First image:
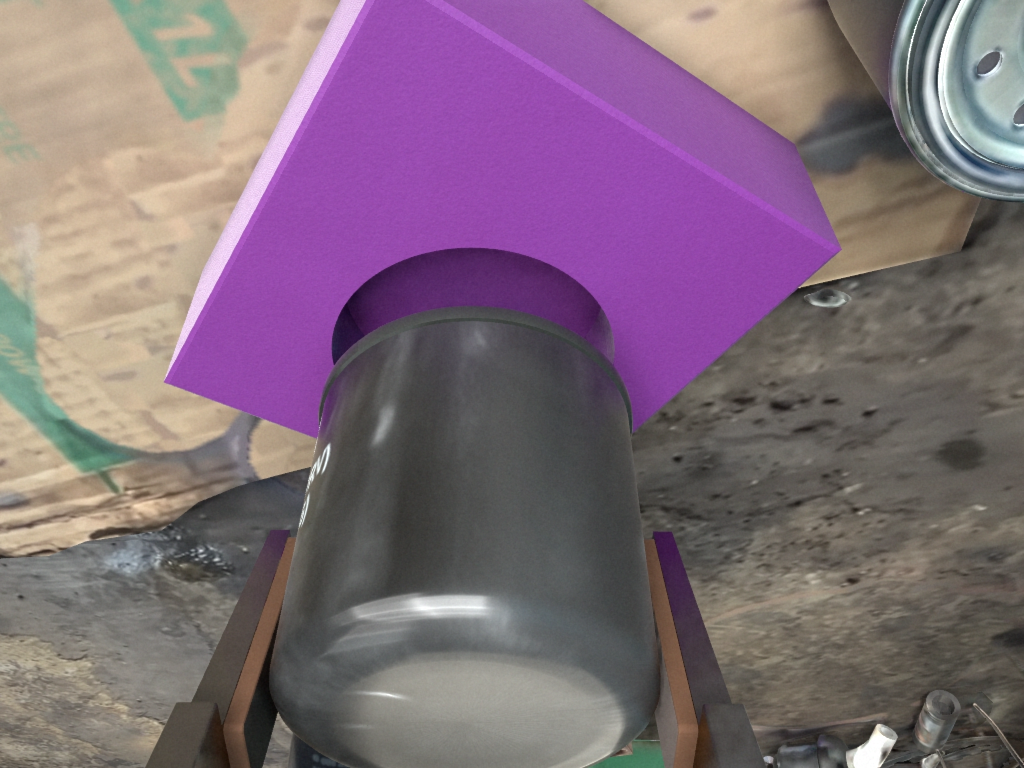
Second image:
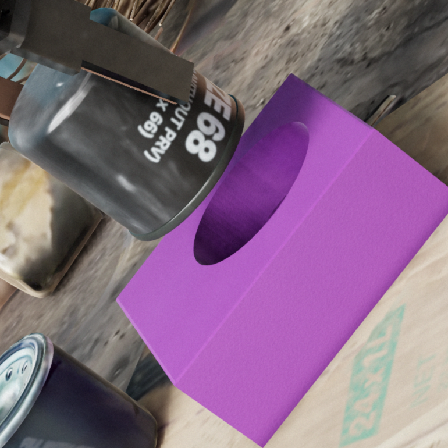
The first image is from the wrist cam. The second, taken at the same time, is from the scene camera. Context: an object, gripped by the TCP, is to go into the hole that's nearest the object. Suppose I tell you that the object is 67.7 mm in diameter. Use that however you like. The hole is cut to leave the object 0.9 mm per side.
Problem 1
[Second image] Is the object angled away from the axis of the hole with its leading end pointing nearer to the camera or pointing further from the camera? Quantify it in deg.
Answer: 2° further
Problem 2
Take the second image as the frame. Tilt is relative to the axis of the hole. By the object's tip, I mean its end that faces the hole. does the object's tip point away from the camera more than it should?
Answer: yes
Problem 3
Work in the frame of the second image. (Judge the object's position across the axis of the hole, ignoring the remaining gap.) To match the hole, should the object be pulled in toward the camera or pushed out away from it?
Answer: Pushed out
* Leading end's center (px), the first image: (476, 418)
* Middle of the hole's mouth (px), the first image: (473, 360)
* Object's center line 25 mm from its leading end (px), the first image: (473, 510)
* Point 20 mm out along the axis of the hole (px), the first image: (472, 421)
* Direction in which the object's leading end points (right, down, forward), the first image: [0.00, -0.71, 0.71]
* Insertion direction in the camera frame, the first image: [-0.02, -0.72, 0.69]
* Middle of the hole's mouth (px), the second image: (250, 193)
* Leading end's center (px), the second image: (191, 171)
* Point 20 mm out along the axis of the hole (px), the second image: (212, 164)
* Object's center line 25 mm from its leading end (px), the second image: (142, 136)
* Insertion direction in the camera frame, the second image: [0.76, 0.55, 0.34]
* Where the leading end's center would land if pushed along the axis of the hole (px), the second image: (241, 209)
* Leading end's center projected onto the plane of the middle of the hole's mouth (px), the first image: (477, 337)
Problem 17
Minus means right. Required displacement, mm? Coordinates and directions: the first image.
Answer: 1 mm
